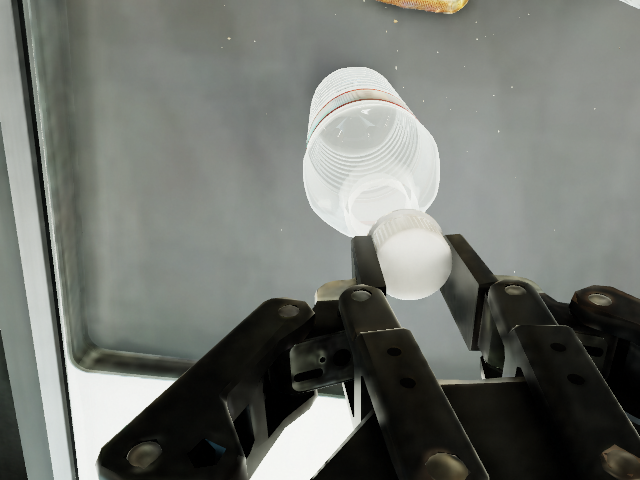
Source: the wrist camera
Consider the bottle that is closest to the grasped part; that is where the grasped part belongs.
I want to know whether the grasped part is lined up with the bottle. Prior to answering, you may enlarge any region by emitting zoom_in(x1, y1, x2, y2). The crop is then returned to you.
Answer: zoom_in(310, 140, 510, 340)
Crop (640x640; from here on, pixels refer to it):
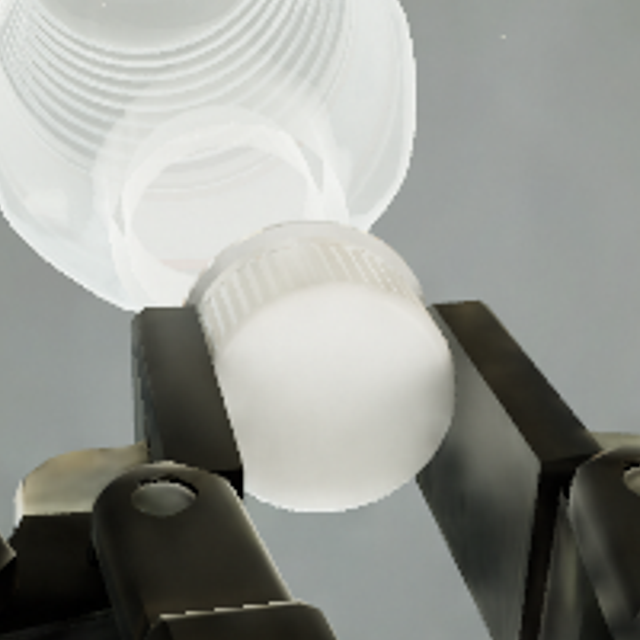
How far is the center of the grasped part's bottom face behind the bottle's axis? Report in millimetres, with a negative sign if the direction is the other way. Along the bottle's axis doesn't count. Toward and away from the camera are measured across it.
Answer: +9.3
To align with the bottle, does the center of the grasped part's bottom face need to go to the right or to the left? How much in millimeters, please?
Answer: Left, 4.9 mm
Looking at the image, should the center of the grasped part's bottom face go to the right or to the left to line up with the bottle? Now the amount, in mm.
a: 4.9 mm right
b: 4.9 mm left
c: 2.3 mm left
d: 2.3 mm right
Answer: b
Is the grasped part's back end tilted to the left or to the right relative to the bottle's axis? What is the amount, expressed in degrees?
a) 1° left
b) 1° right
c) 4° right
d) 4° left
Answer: c
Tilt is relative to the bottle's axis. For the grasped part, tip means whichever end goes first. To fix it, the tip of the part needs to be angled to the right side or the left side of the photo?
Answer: It needs to be angled to the right side.
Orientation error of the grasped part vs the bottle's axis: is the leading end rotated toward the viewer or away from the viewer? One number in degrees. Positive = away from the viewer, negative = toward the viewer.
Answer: +1
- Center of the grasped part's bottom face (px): (299, 337)
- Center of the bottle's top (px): (226, 238)
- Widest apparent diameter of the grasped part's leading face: 257 px
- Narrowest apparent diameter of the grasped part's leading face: 226 px
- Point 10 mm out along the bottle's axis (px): (235, 275)
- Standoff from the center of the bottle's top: 9.3 mm
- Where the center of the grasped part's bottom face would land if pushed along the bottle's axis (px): (288, 300)
